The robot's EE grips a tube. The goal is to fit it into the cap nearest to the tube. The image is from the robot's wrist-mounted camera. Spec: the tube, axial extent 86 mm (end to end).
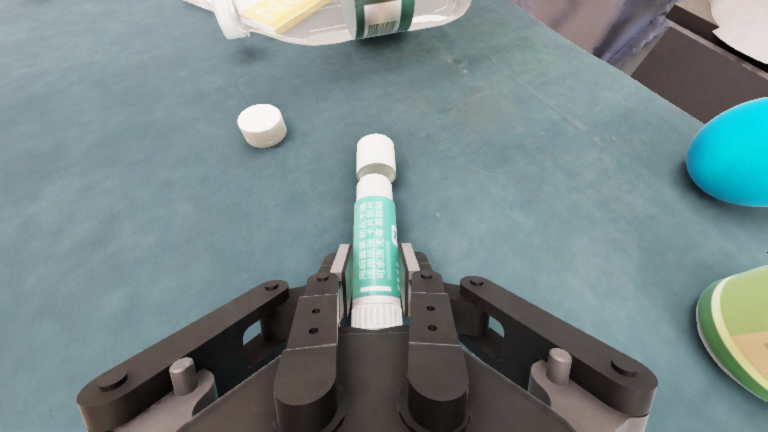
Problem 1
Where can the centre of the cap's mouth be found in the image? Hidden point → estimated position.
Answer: [376, 176]

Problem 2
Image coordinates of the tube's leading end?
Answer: [374, 182]

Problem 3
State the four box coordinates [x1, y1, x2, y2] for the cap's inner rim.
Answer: [359, 164, 393, 186]

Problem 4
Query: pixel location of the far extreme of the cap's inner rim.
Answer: [376, 186]

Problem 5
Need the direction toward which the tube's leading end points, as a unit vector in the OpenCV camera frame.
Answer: [-0.03, -0.88, 0.47]

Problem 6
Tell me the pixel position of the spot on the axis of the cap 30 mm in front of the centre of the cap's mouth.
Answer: [377, 216]

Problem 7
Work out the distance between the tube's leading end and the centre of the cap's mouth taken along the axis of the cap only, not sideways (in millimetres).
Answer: 7 mm

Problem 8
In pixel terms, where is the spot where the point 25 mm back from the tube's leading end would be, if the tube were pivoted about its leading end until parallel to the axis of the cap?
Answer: [375, 217]

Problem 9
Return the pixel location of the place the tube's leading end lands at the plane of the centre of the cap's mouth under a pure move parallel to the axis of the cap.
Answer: [374, 174]

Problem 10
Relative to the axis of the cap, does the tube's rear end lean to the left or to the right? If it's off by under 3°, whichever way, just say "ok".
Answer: ok

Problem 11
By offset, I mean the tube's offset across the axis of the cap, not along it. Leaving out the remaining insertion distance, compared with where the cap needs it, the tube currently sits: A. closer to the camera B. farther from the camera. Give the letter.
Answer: A
